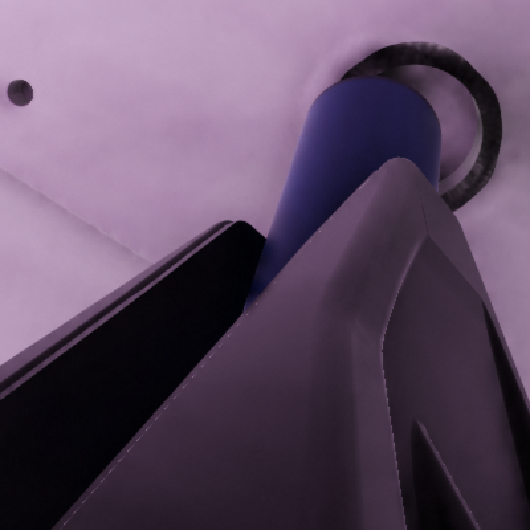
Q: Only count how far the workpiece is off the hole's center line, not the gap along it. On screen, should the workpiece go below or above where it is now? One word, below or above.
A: below
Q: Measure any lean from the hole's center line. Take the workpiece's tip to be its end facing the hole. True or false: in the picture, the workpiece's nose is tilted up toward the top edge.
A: True
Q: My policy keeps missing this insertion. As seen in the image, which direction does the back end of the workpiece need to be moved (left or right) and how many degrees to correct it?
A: Right, 4 degrees
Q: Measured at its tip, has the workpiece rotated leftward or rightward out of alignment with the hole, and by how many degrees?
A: Rightward, 4°
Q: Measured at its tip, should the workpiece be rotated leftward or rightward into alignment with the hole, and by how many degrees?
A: Leftward, 4°
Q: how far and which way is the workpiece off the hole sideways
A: 4.7 mm left
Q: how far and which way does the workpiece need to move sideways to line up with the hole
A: 4.7 mm right
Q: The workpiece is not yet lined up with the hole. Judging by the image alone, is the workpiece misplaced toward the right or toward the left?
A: Toward the left
